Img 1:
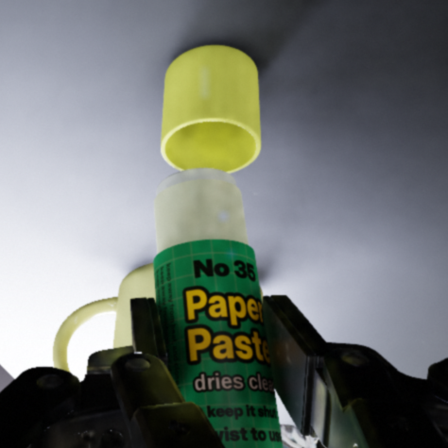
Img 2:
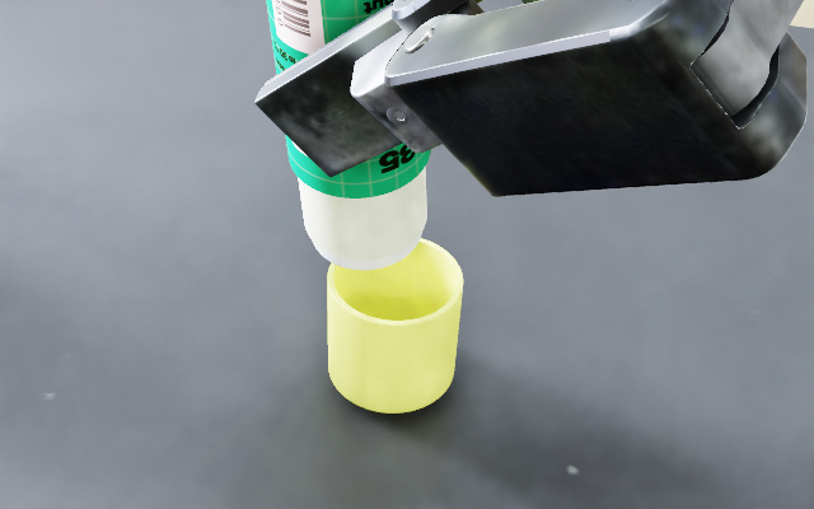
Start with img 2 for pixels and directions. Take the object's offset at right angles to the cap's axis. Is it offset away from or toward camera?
Away
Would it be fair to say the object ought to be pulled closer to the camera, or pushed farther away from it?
pulled
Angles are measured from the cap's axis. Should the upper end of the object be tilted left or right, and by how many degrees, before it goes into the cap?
Right, 4.4 degrees
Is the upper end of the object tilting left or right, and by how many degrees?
Left, 4.4 degrees
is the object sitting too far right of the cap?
no
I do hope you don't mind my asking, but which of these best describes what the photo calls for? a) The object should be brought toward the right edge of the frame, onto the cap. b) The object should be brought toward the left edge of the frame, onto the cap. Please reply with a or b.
a
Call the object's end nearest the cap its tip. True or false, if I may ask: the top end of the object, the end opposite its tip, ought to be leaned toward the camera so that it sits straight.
False
